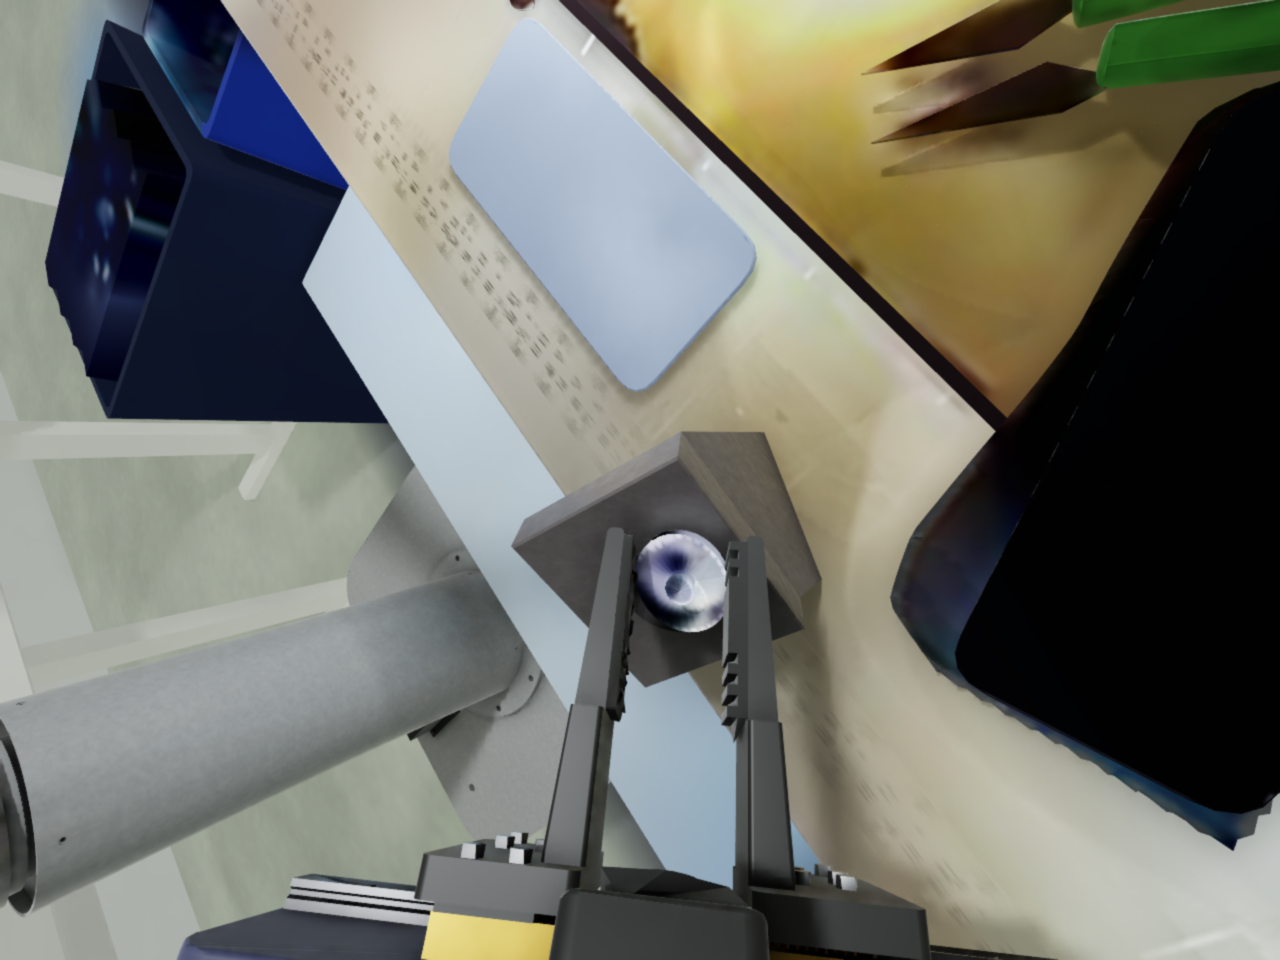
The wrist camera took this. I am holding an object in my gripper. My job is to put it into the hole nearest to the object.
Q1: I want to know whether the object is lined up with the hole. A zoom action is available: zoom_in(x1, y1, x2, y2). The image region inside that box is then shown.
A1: zoom_in(590, 370, 830, 610)
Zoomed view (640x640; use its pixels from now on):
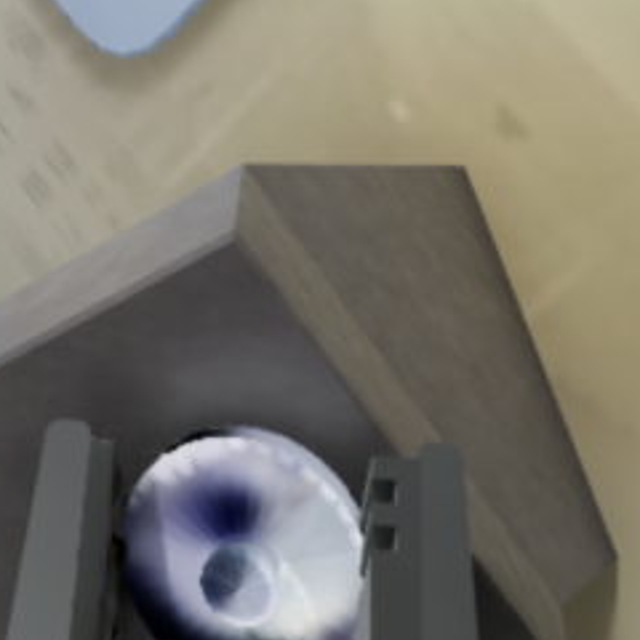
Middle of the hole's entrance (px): (214, 596)
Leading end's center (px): (253, 548)
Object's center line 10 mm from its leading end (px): (250, 581)
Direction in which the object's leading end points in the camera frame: [0.10, -0.12, 0.99]
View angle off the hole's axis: 43°
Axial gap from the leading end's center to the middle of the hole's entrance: 4.8 mm
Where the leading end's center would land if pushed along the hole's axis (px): (256, 515)
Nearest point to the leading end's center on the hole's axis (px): (210, 629)
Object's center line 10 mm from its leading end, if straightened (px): (247, 623)
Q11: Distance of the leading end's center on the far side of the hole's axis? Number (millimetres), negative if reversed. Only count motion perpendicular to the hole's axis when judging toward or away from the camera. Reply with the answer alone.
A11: -10.9
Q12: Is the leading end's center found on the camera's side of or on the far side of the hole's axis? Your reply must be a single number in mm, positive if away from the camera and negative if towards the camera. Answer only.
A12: -10.9
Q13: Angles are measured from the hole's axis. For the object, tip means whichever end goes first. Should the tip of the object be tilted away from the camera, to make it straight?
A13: No
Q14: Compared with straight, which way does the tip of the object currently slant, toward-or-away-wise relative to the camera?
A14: Away from the camera
